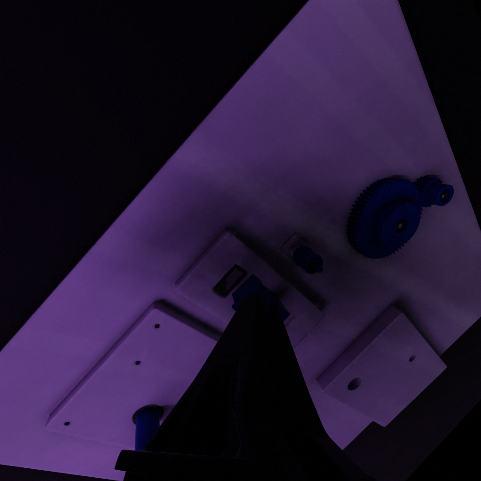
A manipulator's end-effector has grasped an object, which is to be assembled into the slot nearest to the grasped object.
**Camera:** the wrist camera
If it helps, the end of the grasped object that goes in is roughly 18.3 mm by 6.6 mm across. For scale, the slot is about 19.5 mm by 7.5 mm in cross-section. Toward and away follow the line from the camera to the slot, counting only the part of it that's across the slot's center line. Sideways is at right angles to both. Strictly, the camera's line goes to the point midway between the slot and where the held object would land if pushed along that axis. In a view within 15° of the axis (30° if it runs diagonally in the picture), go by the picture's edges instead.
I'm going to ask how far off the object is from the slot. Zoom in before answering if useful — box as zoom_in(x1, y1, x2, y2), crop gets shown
zoom_in(210, 240, 310, 340)
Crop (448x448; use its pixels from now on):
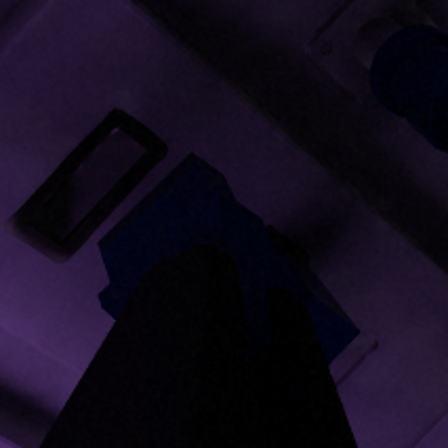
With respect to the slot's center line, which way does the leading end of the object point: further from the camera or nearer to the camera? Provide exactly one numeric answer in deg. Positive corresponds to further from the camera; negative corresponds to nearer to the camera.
-5
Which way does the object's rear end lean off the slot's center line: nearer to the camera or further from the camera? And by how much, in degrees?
5 degrees further
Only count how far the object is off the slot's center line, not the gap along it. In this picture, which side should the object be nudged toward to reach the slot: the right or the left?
It should be nudged toward the left.
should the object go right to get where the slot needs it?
no
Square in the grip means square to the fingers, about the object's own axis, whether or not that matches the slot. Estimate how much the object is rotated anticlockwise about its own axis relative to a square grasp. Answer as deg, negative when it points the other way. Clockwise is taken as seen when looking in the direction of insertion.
-1
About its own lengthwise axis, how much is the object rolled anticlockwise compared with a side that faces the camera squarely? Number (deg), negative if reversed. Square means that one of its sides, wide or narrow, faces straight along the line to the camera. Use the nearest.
+27
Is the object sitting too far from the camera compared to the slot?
No
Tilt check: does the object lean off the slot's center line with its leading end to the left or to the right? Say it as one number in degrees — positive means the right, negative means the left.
+6
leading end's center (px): x=160, y=208
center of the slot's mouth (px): x=88, y=187
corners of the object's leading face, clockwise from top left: x=96, y=242, x=191, y=151, x=224, y=174, x=129, y=263
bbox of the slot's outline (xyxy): [25, 125, 150, 247]
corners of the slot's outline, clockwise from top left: x=116, y=125, x=150, y=152, x=61, y=247, x=25, y=222
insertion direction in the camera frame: [-0.31, -0.36, 0.88]
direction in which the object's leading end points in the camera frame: [-0.24, -0.48, 0.84]
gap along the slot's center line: 0.016 m
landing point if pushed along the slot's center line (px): x=124, y=152
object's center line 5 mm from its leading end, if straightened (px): x=172, y=228
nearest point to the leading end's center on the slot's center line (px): x=120, y=246
